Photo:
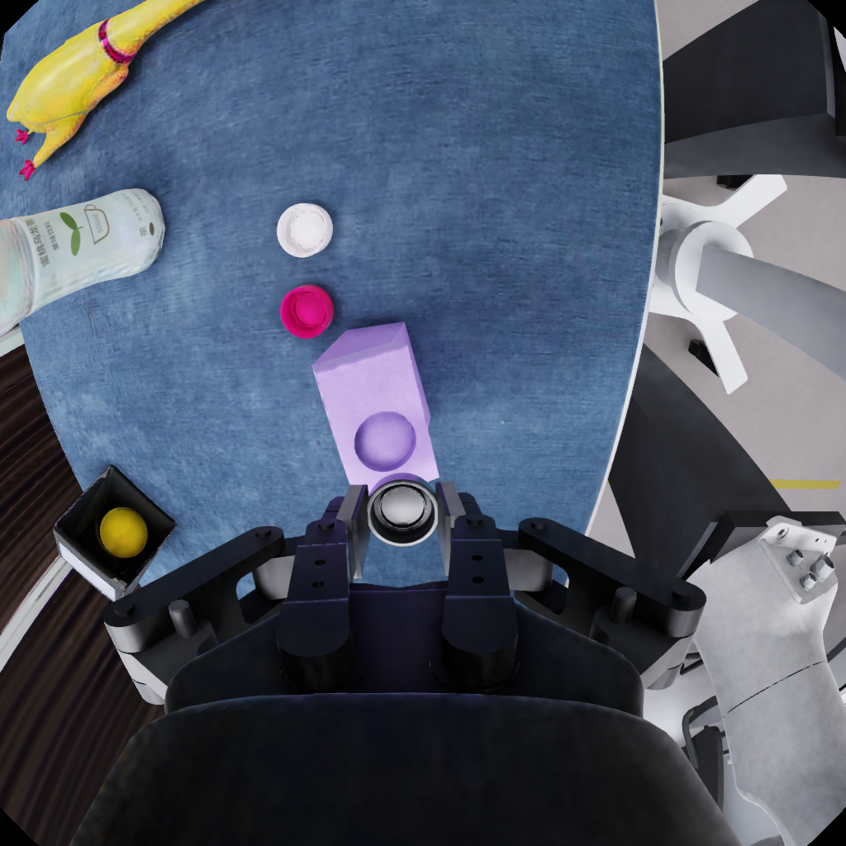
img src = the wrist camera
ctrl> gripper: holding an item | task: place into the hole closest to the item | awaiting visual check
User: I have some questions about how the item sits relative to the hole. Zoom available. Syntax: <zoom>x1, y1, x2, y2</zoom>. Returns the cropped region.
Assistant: <zoom>310, 360, 510, 560</zoom>
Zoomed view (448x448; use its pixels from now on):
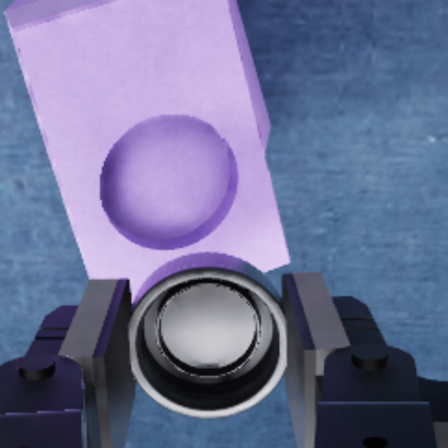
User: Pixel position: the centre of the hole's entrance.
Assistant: [170, 183]
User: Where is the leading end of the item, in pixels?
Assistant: [207, 323]
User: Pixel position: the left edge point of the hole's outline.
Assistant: [99, 190]
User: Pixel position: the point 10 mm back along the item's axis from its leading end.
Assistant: [208, 345]
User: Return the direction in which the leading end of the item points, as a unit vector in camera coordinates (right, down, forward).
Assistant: [-0.05, -0.18, 0.98]
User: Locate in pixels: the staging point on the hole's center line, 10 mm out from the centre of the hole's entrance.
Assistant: [181, 198]
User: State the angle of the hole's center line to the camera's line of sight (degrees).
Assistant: 22.1
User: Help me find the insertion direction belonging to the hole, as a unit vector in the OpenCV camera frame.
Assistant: [-0.32, -0.25, 0.91]
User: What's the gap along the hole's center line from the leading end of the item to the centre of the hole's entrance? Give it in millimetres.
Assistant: 29.9 mm
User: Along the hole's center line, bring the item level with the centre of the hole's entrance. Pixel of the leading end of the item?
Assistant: [170, 263]
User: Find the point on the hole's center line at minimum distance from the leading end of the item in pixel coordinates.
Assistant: [209, 233]
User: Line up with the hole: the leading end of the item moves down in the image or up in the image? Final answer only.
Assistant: Up
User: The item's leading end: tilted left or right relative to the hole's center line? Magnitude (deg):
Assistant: 15.6 deg right
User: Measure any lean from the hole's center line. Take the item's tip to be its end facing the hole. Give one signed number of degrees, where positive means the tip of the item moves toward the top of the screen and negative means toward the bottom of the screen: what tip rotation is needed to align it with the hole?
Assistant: 4.8
